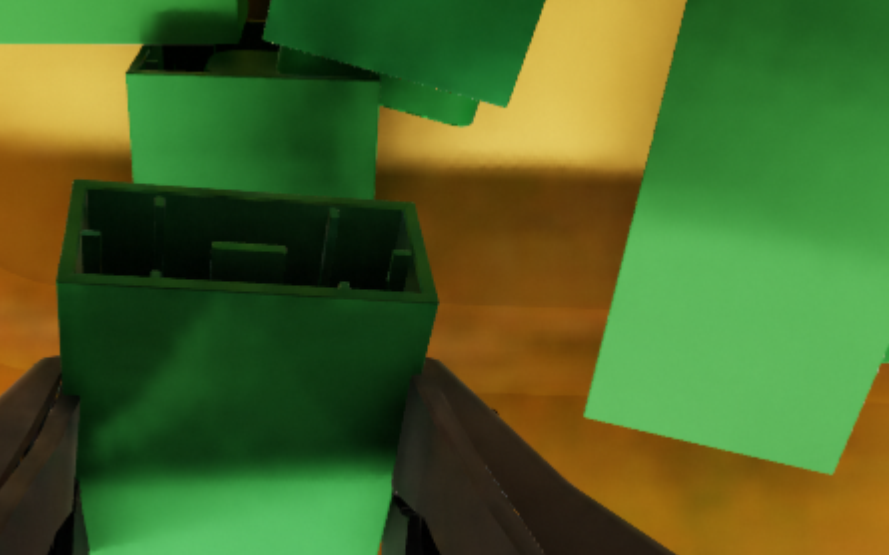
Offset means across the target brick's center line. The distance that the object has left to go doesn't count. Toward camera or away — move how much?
0.7 mm away from the camera.
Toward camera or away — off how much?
0.7 mm toward the camera.
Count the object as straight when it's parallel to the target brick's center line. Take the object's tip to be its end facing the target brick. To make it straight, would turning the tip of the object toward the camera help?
No
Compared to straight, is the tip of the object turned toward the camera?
Yes
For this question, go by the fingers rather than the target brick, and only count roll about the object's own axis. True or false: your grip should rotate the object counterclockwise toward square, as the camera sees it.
True
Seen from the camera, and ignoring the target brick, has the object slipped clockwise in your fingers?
Yes
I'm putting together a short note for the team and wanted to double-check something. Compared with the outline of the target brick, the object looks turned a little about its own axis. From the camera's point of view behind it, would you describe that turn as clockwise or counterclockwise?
Clockwise
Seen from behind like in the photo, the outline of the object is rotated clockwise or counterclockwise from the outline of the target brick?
clockwise
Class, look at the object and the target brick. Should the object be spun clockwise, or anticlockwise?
anticlockwise
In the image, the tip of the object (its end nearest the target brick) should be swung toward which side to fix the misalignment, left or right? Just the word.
right
